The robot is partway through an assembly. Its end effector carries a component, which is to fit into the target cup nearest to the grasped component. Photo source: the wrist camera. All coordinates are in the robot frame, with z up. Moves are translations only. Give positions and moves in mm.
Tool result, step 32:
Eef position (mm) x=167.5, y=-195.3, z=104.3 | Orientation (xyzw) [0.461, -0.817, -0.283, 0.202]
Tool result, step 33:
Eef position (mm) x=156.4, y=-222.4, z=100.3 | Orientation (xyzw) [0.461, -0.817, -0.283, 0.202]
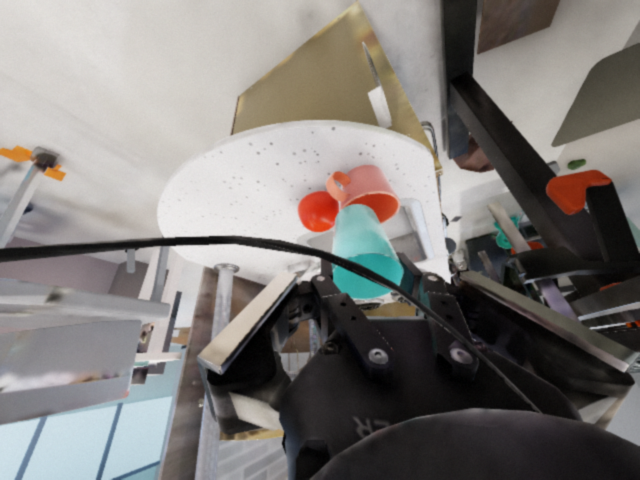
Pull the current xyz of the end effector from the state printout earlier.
x=156.4, y=-222.4, z=100.3
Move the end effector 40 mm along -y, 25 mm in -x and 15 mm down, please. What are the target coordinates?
x=131.4, y=-262.4, z=85.3
